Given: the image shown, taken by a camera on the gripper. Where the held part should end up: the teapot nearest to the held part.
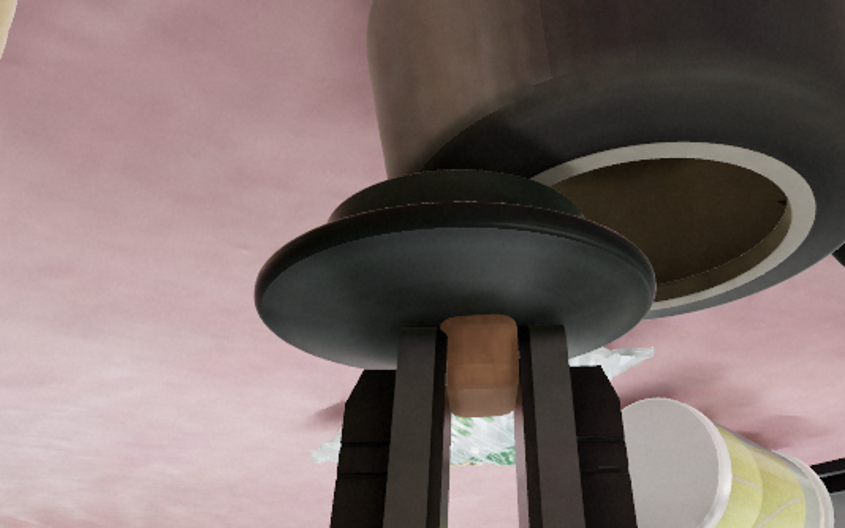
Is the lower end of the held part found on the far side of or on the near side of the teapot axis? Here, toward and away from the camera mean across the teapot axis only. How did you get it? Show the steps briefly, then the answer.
Leading end at (457, 239), teapot at (639, 245)
Gap along the axis ≈ 2.3 mm
Pushed straight in, it lands at (457, 227)
Its miss has a component of 32.7 px to the near side
Scale that way ≈ 2.95 px/mm
Offset = 32.7 / 2.95 = 11.1 mm
Final answer: near side
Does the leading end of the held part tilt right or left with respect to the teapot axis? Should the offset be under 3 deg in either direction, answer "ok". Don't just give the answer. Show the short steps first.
Leading end at (457, 239)
20 mm back along its center line: (459, 358)
If it were straight, that would be at (458, 356)
The difference has a component of 0.3 px right
At about 6.69 px/mm, that's 0.3 / 6.69 = 0.0 mm
Its tail end leans asin(0.0 / 20) = 0° that way
Final answer: ok
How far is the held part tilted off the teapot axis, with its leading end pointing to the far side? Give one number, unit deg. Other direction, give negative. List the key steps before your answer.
If it were straight, the held part would be seen about 60° from end-on
It's seen about 62° from end-on
Its tail end leans 62 - 60 = 2° to the far side, so its leading end points to the near side
Final answer: -2
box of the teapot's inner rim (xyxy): [494, 159, 792, 306]
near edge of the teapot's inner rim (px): (650, 159)
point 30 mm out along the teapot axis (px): (665, 415)
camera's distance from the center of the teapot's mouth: 13.0 cm
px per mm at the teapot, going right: 5.8
